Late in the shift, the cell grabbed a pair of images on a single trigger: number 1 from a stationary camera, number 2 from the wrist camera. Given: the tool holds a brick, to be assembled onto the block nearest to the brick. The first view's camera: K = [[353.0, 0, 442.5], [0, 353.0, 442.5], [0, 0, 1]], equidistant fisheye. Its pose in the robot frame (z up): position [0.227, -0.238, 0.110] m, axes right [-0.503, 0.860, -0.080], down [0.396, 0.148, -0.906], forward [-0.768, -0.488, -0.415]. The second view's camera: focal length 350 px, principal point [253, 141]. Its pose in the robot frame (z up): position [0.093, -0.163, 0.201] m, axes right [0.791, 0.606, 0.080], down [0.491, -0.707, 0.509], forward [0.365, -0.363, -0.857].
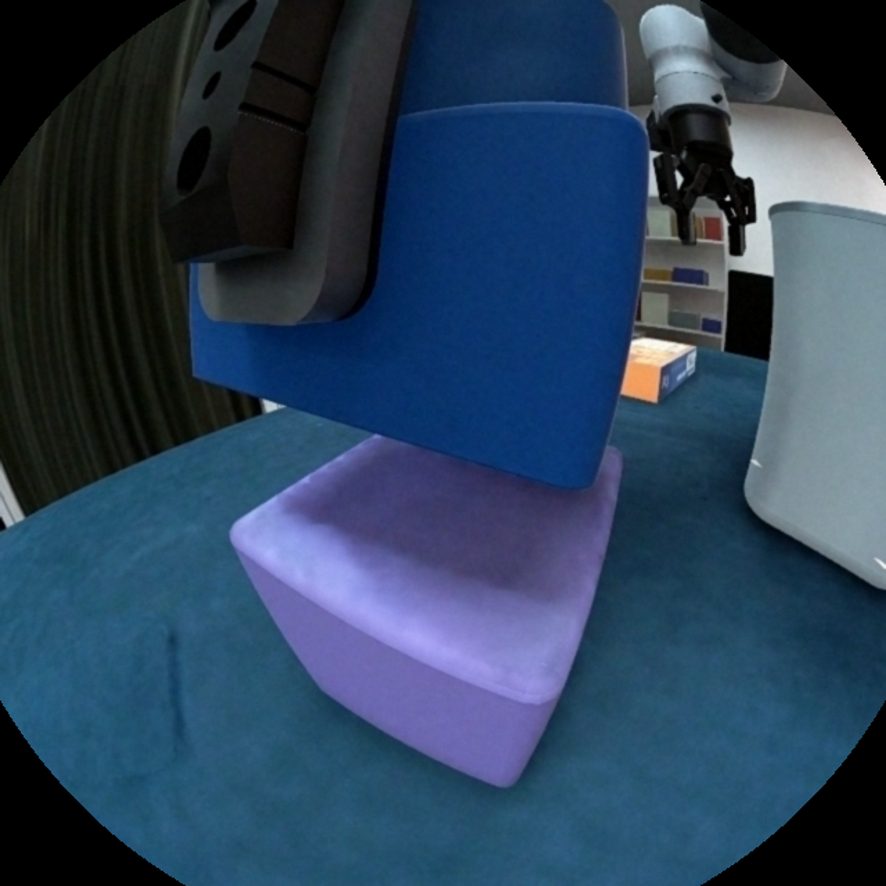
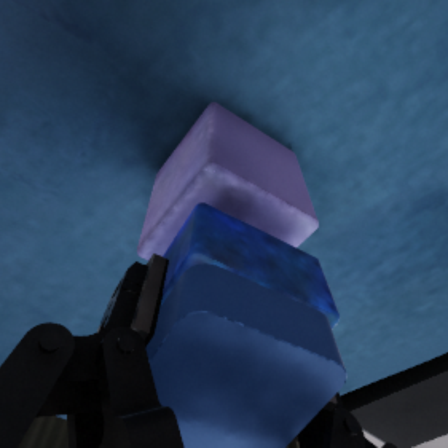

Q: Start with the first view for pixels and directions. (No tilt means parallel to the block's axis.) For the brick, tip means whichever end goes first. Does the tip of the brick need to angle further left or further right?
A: Further right

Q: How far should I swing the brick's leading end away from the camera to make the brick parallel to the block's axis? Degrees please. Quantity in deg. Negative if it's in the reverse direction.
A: 1

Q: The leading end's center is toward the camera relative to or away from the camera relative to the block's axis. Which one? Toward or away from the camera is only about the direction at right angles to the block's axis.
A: Away

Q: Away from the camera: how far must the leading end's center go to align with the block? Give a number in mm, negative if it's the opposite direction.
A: -1.2

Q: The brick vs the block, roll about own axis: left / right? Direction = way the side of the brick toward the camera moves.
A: Right

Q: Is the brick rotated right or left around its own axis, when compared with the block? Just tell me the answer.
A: Right

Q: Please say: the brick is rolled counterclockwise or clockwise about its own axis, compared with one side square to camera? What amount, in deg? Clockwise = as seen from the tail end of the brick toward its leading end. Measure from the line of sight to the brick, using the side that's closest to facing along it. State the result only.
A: Clockwise, 27°
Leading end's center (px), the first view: [429, 370]
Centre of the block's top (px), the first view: [441, 485]
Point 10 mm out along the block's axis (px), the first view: [437, 442]
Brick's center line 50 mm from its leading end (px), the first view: [457, 118]
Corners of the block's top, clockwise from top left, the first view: [224, 523], [405, 413], [622, 444], [552, 691]
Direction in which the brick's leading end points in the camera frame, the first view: [-0.10, 0.91, 0.40]
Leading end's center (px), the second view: [226, 283]
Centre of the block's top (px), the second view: [228, 242]
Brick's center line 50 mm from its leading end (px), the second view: [227, 395]
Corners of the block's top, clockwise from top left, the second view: [209, 166], [320, 228], [241, 300], [135, 257]
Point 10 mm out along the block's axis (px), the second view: [228, 258]
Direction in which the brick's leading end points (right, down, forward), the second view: [-0.08, -0.35, 0.94]
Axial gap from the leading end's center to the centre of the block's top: 24.2 mm
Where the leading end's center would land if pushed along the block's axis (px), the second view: [225, 242]
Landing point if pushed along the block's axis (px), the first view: [440, 482]
